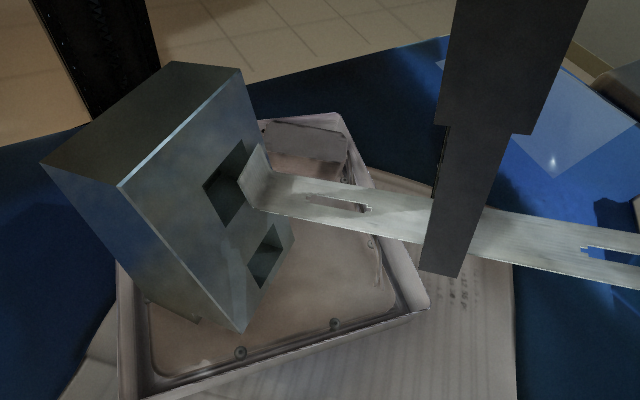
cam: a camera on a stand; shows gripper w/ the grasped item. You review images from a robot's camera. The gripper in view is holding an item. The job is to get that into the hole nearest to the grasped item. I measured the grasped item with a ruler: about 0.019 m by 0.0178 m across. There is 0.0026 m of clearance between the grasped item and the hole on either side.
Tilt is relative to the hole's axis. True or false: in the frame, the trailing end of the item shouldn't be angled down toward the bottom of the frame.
False
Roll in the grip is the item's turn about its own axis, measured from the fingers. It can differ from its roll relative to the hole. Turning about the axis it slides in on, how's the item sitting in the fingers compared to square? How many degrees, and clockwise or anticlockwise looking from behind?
14 degrees anticlockwise
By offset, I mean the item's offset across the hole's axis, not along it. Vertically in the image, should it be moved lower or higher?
Lower
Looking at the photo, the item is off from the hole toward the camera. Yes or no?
No
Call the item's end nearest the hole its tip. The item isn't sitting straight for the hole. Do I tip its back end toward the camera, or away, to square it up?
Toward
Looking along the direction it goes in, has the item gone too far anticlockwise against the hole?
Yes
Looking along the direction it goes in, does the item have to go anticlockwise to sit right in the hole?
No
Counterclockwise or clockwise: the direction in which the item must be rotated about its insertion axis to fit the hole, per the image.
clockwise
